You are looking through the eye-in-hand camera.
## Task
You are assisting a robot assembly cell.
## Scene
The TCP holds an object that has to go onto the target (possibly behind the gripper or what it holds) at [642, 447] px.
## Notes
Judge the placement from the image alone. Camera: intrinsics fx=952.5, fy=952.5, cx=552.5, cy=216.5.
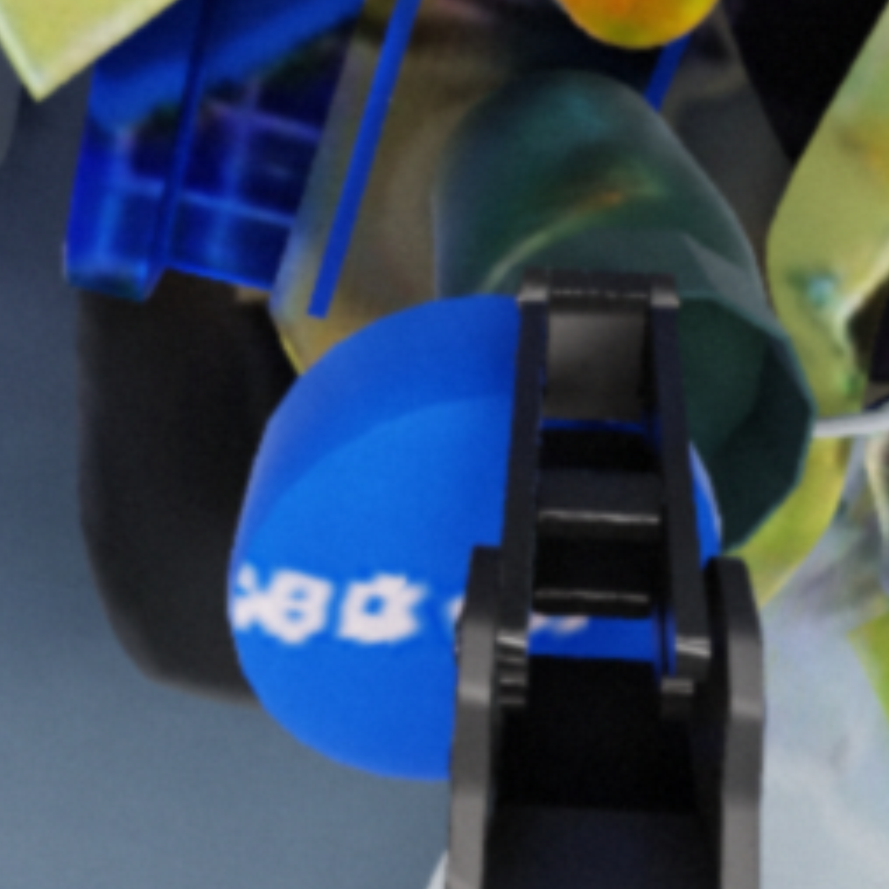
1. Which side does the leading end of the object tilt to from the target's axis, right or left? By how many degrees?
left, 3°
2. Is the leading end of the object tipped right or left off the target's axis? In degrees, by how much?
left, 3°
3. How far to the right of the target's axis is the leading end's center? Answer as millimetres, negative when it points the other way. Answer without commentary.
-30.6
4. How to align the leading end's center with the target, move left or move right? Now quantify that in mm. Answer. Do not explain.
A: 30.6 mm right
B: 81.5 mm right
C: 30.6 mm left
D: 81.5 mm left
A
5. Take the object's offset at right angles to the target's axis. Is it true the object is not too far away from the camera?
Yes
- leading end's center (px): (474, 487)
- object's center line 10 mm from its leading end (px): (481, 526)
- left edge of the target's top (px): (464, 489)
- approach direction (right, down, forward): [-0.13, -0.40, 0.91]
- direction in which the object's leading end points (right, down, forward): [-0.18, -0.37, 0.91]
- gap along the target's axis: 8.7 mm
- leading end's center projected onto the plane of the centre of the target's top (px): (471, 455)
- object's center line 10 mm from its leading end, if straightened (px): (478, 527)
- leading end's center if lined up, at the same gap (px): (653, 478)
